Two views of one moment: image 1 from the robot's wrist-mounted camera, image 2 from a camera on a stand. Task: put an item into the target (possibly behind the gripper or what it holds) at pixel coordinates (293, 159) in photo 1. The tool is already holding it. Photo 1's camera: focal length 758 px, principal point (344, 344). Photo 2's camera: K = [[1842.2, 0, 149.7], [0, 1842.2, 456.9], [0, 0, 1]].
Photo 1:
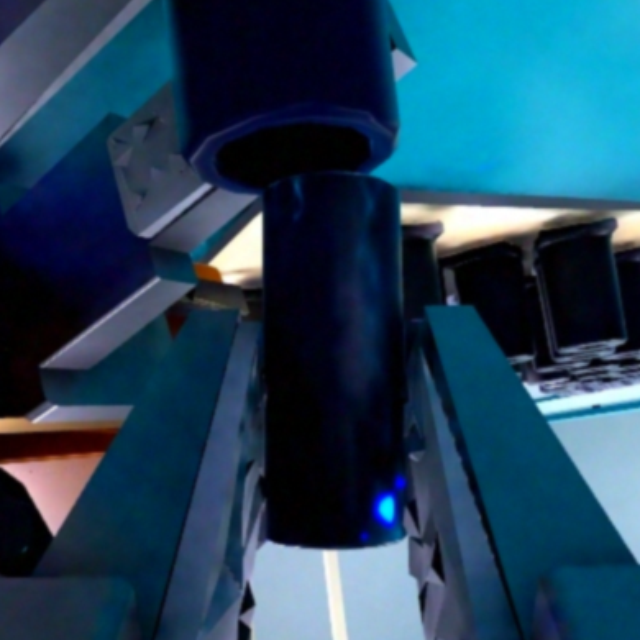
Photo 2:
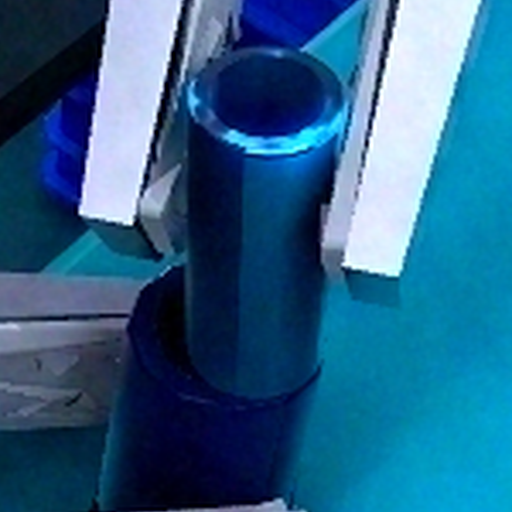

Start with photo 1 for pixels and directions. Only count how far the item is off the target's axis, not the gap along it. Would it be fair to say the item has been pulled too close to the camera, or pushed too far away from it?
pushed

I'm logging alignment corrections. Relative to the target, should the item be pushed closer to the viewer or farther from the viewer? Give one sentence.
It should be pushed closer to the viewer.

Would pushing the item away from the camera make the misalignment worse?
Yes

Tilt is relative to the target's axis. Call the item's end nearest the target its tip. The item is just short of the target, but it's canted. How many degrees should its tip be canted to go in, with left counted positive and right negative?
+6.1°

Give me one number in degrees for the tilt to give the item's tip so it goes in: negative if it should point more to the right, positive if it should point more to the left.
+6.1°

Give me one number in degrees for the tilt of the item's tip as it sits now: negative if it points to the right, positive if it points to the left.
-6.1°

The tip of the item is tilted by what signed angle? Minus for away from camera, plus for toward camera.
+2.4°

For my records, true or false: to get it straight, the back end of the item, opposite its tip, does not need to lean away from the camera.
True

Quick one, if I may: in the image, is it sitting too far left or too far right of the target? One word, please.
right

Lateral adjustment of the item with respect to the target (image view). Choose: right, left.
Left
